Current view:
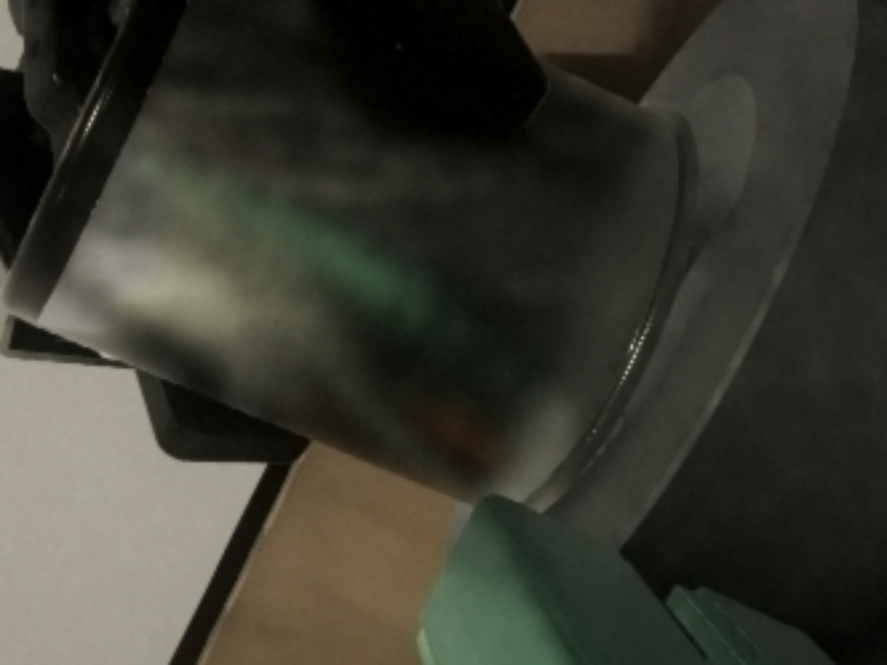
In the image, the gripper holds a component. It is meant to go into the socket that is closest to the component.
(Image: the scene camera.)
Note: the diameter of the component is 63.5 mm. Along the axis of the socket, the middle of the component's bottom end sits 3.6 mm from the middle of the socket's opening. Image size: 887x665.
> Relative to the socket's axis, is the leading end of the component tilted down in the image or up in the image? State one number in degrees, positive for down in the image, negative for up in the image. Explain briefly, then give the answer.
Leading end at (578, 315)
50 mm back along its center line: (244, 166)
If it were straight, that would be at (250, 148)
The difference has a component of 17.6 px down in the image
At about 7.67 px/mm, that's 17.6 / 7.67 = 2.3 mm
Its tail end leans asin(2.3 / 50) = 3° that way, so its leading end points up in the image
Answer: -3
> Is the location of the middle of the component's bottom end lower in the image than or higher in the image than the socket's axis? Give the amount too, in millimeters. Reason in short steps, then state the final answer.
Leading end at (578, 315), socket at (624, 284)
Gap along the axis ≈ 3.6 mm
Pushed straight in, it lands at (600, 326)
Its miss has a component of 47.9 px down in the image
Scale that way ≈ 7.09 px/mm
Offset = 47.9 / 7.09 = 6.8 mm
Answer: 6.8 mm lower
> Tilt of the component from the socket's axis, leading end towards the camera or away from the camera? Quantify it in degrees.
5 degrees away
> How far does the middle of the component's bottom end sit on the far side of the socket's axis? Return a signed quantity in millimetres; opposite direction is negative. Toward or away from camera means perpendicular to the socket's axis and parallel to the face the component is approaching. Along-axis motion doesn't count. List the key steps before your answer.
Leading end at (578, 315), socket at (624, 284)
Gap along the axis ≈ 3.6 mm
Pushed straight in, it lands at (600, 326)
Its miss has a component of 2.5 px away from the camera
Scale that way ≈ 1.87 px/mm
Offset = 2.5 / 1.87 = 1.3 mm
Answer: +1.3
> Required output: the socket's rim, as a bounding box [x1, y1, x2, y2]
[509, 76, 755, 501]
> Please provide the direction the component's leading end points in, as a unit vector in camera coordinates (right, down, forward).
[0.85, 0.39, 0.36]
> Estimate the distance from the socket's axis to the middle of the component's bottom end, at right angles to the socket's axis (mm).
6.9
